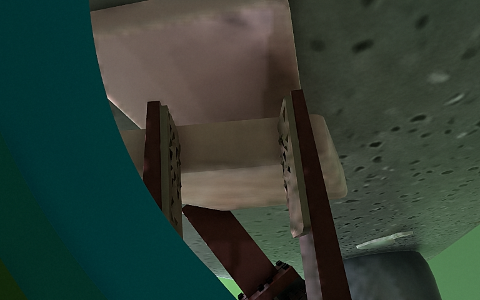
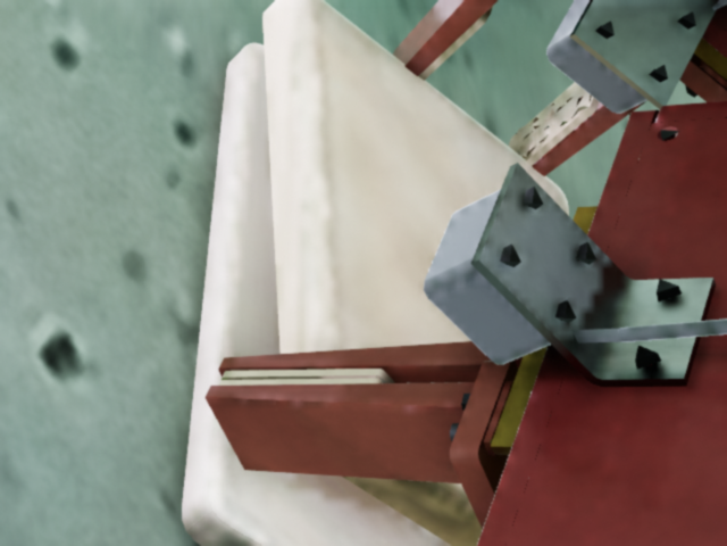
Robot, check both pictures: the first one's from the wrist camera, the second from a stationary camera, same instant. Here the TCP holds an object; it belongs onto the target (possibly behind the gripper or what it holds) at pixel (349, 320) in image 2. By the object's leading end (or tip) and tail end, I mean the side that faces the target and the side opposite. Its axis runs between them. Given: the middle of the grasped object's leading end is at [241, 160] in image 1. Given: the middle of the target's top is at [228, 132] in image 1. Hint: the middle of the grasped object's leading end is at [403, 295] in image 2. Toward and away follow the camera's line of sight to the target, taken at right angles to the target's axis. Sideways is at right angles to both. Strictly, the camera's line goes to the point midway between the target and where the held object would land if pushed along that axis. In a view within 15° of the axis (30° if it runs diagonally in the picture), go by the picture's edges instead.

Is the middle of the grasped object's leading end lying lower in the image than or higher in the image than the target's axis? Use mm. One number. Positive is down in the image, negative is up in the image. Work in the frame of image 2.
3.8

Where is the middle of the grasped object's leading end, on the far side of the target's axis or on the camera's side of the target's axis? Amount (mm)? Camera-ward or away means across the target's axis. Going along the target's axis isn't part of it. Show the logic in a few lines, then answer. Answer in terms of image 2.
Image 2: leading end at [403, 295], target at [349, 320]
Image 1: leading end at [241, 160], target at [228, 132]
Let g be the gap along the axis, d the offset away from image 2's camera, and s the offset downward in image 2
s ≈ 3.8 mm
In image 2 it looks 14.2 mm out along the axis: 0.81 g + 0.58 d = 14.2
In image 1 it looks 14.1 mm out along the axis: 0.89 g - 0.42 d + 0.16 s = 14.1
Solving: g = 16.1 mm, d = 2.0 mm
=> 2.0 mm to the far side

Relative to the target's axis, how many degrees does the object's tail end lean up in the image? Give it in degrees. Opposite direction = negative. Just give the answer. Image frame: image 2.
-1

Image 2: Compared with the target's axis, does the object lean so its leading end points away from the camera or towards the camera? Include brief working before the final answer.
Leading end at [403, 295]
10 mm back along its center line: [427, 276]
If it were straight, that would be at [429, 273]
The difference has a component of 3.1 px towards the camera
At about 2.26 px/mm, that's 3.1 / 2.26 = 1.4 mm
Its tail end leans asin(1.4 / 10) = 8° that way, so its leading end points away from the camera
=> Away
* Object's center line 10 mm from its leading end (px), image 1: [243, 181]
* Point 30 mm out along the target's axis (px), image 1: [235, 189]
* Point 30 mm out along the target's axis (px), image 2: [426, 255]
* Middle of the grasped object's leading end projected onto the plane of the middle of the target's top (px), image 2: [362, 329]
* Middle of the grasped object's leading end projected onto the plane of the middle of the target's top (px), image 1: [237, 131]

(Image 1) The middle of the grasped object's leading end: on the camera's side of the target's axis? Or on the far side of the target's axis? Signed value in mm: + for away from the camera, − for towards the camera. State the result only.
-0.3

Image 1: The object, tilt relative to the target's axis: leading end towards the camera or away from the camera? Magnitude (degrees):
8 degrees towards

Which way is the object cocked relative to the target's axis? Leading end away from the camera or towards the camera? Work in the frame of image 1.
Towards
